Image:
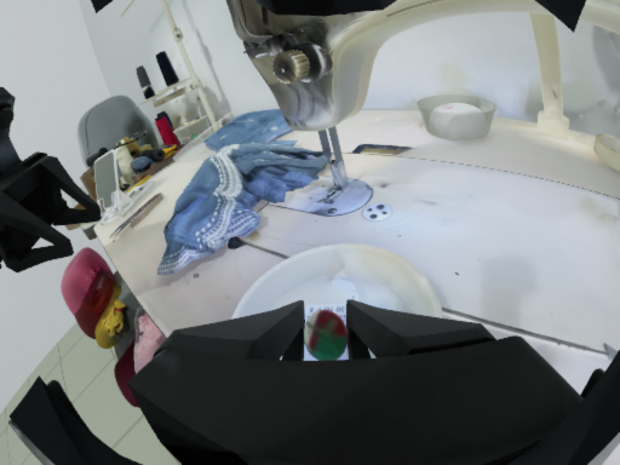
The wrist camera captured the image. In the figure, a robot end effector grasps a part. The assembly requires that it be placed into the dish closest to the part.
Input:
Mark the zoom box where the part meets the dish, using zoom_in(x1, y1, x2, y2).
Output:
zoom_in(210, 105, 570, 465)
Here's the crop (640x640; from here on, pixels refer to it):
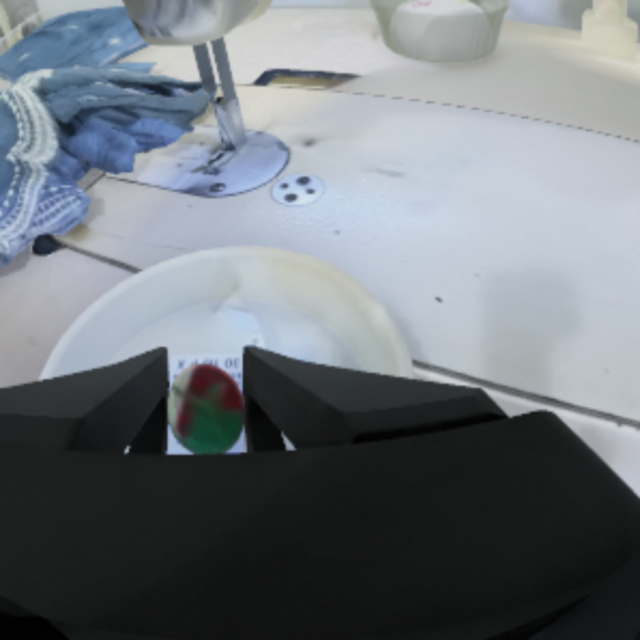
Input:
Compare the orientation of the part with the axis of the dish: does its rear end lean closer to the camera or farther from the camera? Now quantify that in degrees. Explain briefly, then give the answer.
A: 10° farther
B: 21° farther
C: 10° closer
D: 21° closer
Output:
Leading end at (205,414)
10 mm back along its center line: (205,399)
If it were straight, that would be at (197,395)
The difference has a component of 6.4 px closer to the camera
At about 3.5 px/mm, that's 6.4 / 3.5 = 1.8 mm
Its rear end leans asin(1.8 / 10) = 10° that way, so its leading end points farther from the camera
Answer: C
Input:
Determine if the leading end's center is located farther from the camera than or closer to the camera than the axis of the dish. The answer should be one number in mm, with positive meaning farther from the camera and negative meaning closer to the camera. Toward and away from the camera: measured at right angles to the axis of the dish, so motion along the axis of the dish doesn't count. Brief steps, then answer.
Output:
Leading end at (205,414), dish at (210,380)
Gap along the axis ≈ 3.2 mm
Pushed straight in, it lands at (208,420)
Its miss has a component of 36.3 px closer to the camera
Scale that way ≈ 3.12 px/mm
Offset = 36.3 / 3.12 = 11.6 mm
Answer: -11.6
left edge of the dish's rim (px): (40,440)
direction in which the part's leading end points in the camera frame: [0.05, 0.70, 0.72]
